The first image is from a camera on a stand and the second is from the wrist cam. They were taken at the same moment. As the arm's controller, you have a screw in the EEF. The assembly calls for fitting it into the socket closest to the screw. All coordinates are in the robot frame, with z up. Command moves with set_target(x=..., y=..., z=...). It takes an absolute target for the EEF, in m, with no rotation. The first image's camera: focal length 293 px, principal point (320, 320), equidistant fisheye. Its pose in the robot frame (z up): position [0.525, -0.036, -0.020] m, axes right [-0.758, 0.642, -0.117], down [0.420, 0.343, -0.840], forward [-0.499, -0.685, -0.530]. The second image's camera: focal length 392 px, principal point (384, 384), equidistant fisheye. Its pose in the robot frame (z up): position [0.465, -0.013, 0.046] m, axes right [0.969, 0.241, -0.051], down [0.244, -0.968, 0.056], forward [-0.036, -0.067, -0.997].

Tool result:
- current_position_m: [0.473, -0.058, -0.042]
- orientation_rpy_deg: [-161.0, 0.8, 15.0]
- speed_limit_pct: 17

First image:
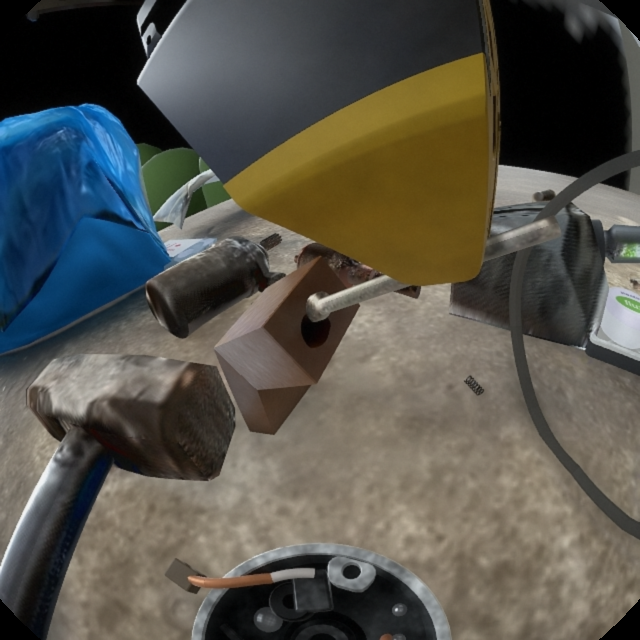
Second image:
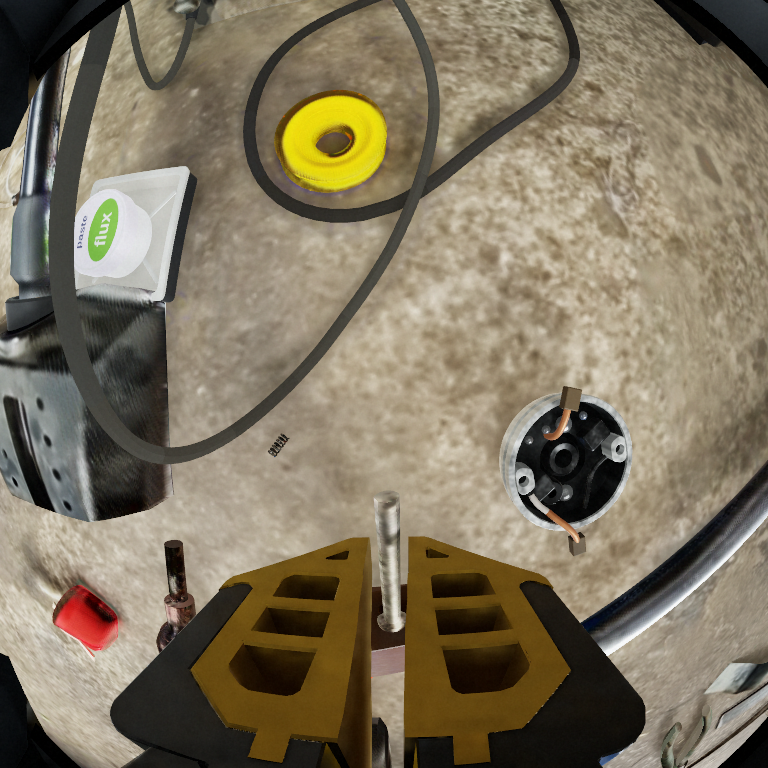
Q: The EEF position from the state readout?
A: [0.473, -0.058, -0.042]
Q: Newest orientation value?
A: [-161.0, 0.8, 15.0]
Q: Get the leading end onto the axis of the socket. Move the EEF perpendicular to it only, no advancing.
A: set_target(x=0.474, y=-0.055, z=-0.047)
